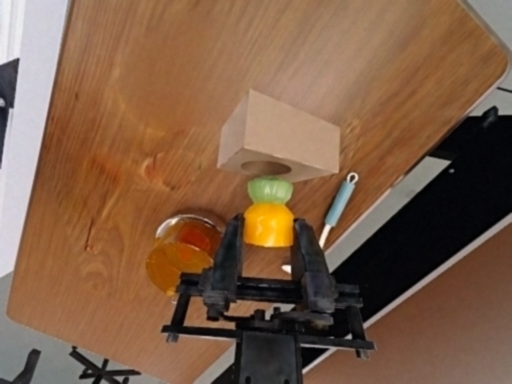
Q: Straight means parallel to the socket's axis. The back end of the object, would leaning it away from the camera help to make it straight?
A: No
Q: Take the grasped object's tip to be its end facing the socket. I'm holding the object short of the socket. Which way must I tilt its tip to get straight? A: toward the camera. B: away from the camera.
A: B
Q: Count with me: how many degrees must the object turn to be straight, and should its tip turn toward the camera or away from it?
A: 2 degrees, away from the camera.
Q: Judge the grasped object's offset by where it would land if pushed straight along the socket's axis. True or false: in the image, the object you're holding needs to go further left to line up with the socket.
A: True
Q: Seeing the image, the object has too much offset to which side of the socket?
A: The right
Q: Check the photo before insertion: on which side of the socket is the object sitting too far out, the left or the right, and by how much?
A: The right, 4.7 mm
